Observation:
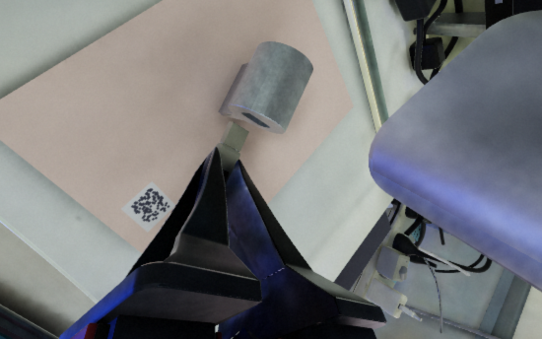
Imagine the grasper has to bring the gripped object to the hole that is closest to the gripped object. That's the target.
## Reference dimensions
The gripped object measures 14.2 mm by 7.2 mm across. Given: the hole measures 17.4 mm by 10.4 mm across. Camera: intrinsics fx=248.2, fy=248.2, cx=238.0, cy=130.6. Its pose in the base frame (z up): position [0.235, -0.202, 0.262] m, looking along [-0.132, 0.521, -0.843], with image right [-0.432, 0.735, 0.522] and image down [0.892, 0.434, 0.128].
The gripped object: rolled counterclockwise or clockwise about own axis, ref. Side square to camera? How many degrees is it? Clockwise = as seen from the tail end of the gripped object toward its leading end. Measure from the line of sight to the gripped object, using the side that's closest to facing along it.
clockwise, 33°
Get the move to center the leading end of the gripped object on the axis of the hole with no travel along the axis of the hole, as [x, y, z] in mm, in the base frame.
[0.0, 5.4, 3.5]
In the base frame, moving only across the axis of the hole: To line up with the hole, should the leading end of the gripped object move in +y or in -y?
+y
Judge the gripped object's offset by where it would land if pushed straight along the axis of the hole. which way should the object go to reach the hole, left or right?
right
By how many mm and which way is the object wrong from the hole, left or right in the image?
6 mm left
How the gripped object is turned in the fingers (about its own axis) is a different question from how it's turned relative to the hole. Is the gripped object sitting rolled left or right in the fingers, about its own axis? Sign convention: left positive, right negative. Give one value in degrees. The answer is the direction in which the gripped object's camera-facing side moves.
-7
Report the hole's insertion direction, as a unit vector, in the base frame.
[-1.00, 0.00, 0.00]
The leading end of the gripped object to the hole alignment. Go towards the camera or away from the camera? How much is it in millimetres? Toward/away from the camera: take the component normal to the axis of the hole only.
Unclear from this view: probably between 7 mm towards and 5 mm away. A closer look or another angle would help.
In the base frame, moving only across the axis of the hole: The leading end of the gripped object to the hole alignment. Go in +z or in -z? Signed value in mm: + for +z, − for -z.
+3
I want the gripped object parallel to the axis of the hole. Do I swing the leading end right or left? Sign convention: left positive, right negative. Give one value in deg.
-1
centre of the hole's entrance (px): x=255, y=120
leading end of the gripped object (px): x=239, y=126
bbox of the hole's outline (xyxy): [241, 112, 270, 127]
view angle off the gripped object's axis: 81°
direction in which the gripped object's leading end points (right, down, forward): [0.41, -0.90, 0.14]
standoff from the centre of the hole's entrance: 7 mm
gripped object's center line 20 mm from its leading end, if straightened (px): x=222, y=160
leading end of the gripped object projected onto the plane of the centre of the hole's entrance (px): x=244, y=115
